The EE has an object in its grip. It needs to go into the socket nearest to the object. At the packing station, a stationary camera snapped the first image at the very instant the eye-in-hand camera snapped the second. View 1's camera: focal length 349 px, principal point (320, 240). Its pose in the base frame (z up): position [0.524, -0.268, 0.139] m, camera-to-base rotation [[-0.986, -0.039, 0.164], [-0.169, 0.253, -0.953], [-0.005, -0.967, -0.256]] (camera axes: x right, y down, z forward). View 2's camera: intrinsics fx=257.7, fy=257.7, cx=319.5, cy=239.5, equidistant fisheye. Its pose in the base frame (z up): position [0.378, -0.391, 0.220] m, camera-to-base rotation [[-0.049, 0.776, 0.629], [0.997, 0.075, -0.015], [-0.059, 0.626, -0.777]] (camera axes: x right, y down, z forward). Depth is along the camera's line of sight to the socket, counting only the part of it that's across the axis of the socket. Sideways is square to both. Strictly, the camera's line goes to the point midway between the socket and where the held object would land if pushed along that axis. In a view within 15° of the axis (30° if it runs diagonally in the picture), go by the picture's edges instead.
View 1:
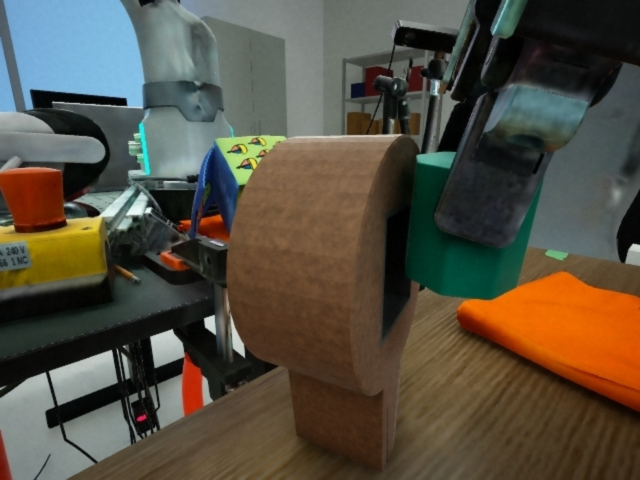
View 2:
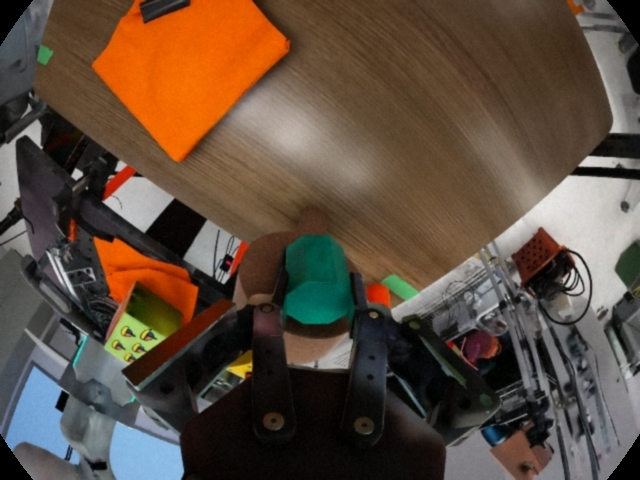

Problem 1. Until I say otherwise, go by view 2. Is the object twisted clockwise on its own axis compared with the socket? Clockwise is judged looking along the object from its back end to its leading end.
No
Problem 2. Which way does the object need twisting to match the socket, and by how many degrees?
Clockwise, 6.8°
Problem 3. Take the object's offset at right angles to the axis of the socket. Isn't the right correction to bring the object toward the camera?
No
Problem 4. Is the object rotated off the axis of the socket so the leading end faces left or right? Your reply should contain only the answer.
Right
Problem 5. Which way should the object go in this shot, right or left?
It should go left.
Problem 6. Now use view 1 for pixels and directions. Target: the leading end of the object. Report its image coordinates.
(410, 216)
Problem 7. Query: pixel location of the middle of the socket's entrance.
(400, 265)
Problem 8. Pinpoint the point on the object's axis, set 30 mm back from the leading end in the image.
(501, 222)
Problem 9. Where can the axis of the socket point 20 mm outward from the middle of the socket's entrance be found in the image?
(454, 273)
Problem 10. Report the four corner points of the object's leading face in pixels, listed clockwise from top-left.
(416, 154), (417, 162), (405, 278), (405, 257)
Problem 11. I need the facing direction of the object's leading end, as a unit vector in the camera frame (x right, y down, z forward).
[-0.98, -0.08, 0.20]
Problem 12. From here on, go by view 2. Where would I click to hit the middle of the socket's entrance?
(307, 277)
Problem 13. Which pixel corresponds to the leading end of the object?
(314, 298)
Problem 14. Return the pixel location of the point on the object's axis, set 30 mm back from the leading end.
(318, 265)
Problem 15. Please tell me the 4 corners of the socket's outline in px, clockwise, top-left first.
(284, 248), (334, 263), (333, 309), (274, 293)
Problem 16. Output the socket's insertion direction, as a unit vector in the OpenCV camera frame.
[-0.35, 0.71, 0.60]
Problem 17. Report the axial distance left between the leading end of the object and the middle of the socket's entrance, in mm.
4.1 mm
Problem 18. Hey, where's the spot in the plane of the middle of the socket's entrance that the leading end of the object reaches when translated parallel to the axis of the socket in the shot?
(312, 301)
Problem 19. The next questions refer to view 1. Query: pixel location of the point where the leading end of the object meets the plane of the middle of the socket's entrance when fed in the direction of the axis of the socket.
(399, 215)
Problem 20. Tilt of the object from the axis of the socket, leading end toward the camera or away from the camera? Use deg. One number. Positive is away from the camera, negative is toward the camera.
-15.2
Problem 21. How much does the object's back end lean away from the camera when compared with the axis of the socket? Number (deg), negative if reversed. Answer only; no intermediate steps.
15.2
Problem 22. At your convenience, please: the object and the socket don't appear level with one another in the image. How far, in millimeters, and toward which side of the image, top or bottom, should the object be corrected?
Toward the bottom, 18.7 mm
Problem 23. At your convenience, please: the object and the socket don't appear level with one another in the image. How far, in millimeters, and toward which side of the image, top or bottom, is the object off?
Toward the top, 18.7 mm
